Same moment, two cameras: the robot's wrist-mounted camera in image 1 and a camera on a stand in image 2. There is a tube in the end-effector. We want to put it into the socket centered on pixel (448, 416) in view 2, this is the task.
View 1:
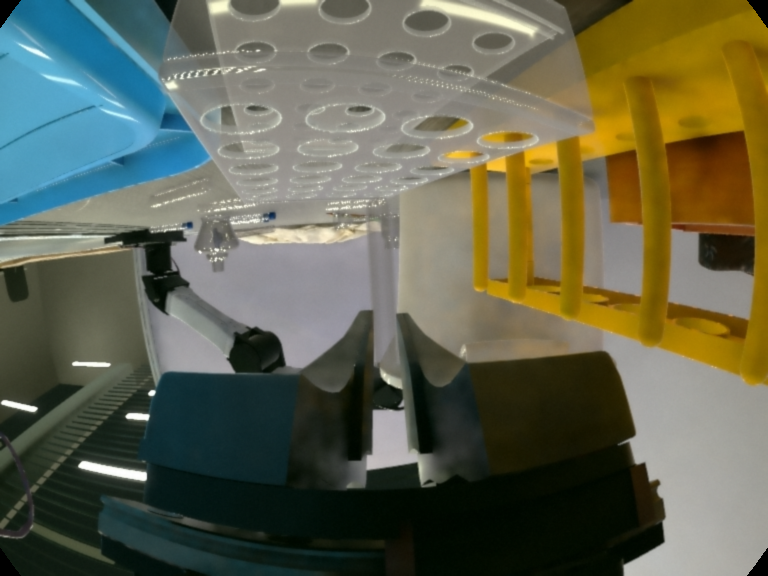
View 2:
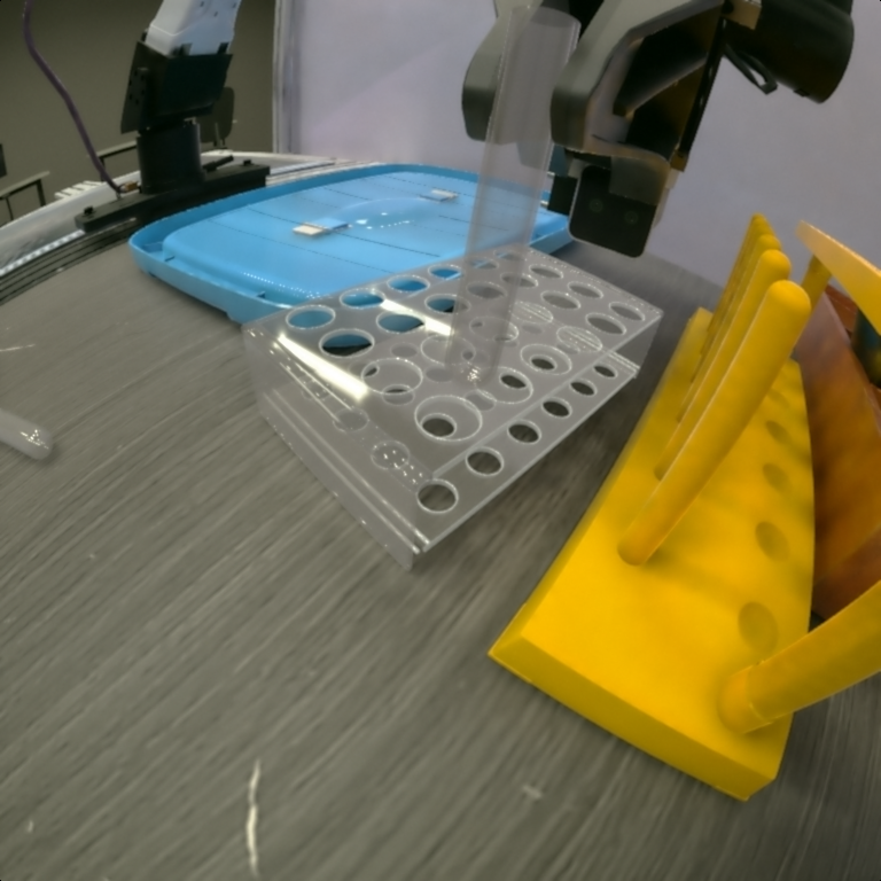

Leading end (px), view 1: (377, 196)
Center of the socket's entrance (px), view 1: (378, 194)
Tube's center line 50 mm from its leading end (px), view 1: (383, 305)
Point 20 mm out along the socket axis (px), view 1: (379, 235)
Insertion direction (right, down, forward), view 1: [-0.04, -0.99, -0.15]
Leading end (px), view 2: (466, 385)
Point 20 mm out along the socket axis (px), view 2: (460, 334)
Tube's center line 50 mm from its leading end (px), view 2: (516, 156)
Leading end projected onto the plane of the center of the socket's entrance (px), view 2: (465, 392)
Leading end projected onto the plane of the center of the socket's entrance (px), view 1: (377, 192)
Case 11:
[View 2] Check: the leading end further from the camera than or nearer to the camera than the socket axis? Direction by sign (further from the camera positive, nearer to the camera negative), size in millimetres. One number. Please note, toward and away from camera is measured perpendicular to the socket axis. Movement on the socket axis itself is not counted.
8.9
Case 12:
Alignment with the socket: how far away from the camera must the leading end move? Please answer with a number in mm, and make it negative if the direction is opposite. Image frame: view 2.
-8.9
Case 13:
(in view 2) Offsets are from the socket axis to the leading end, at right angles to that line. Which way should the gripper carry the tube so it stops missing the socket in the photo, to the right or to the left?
It should carry it to the left.
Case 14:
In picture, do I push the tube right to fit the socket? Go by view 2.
No
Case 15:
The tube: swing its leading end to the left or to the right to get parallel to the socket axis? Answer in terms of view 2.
Right
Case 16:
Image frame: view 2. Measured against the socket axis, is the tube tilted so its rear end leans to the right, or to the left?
Right
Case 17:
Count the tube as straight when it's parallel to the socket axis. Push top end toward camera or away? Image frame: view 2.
toward
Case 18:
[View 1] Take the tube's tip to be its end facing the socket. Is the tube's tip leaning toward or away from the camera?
It's leaning away from the camera.
